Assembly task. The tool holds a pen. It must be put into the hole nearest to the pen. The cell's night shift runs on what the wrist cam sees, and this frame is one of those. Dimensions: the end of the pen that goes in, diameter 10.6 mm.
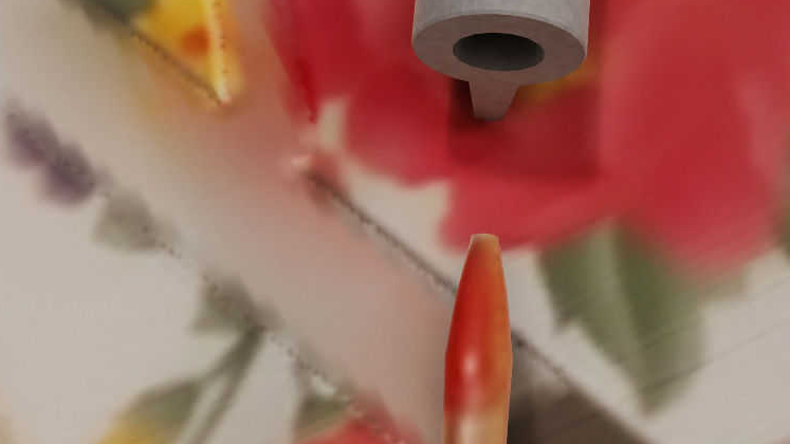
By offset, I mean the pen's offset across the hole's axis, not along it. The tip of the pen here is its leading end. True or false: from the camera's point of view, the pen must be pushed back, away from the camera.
True

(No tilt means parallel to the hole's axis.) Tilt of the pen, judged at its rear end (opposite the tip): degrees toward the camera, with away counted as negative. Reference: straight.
2°

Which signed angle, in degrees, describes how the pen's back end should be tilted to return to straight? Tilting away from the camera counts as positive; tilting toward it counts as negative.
+2°

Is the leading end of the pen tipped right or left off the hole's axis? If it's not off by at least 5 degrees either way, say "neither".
neither

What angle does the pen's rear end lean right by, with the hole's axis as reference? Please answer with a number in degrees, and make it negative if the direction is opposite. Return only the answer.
1

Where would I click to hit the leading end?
[484, 237]

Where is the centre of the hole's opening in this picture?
[498, 52]

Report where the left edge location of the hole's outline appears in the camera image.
[451, 49]

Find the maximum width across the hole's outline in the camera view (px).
93 px

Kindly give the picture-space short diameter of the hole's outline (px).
38 px

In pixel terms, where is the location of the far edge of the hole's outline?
[497, 71]

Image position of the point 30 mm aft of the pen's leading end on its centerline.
[475, 424]

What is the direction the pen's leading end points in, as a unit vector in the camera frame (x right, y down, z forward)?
[0.06, -0.97, 0.23]

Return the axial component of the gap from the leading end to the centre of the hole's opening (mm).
32.8 mm

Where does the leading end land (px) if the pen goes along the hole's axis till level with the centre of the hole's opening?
[499, 46]

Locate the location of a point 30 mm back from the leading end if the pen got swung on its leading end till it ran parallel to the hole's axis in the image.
[470, 425]
